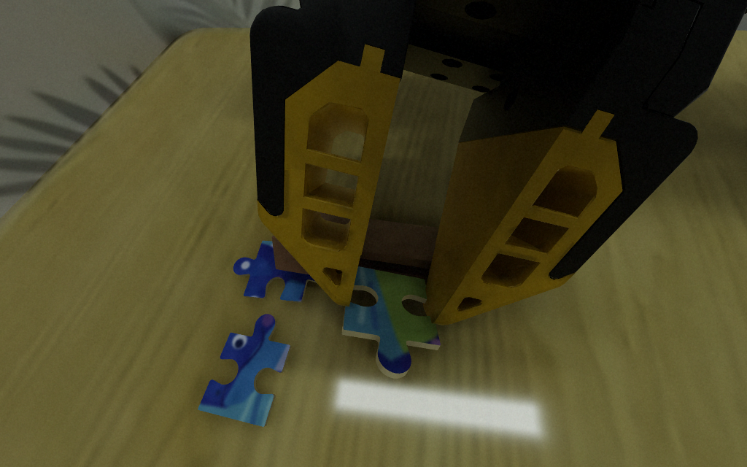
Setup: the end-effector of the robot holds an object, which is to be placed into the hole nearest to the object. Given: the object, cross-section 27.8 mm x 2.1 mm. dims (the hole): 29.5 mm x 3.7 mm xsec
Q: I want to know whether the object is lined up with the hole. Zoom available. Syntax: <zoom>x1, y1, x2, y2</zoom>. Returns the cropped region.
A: <zoom>280, 220, 450, 390</zoom>
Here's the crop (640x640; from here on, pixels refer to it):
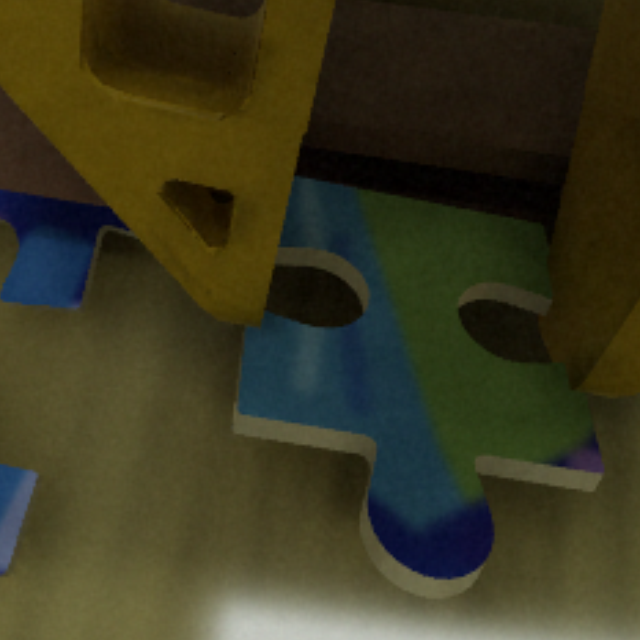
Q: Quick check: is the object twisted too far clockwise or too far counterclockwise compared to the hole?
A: clockwise
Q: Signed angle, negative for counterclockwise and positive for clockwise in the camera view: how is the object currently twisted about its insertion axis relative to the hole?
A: 11°
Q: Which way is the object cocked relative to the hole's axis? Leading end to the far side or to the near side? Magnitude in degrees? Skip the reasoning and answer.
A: Near side, 1°
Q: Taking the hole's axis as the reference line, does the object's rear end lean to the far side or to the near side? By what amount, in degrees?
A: Far side, 1°
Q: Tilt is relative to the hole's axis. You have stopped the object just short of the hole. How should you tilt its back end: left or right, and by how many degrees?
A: Left, 12°
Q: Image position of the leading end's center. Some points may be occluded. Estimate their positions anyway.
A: (402, 205)
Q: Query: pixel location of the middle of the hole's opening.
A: (414, 178)
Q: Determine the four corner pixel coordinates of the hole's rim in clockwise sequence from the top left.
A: (272, 141), (565, 185), (560, 216), (272, 171)
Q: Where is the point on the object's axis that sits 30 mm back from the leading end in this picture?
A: (422, 463)
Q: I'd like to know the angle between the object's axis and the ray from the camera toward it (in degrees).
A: 38°
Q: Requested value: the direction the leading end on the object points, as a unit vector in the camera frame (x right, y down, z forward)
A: [-0.01, -0.50, 0.87]
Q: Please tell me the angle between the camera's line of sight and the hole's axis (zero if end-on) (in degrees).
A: 34°
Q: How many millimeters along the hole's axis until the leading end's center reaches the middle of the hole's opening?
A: 4.8 mm
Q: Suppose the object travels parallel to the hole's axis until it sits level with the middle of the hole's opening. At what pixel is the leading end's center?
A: (410, 179)
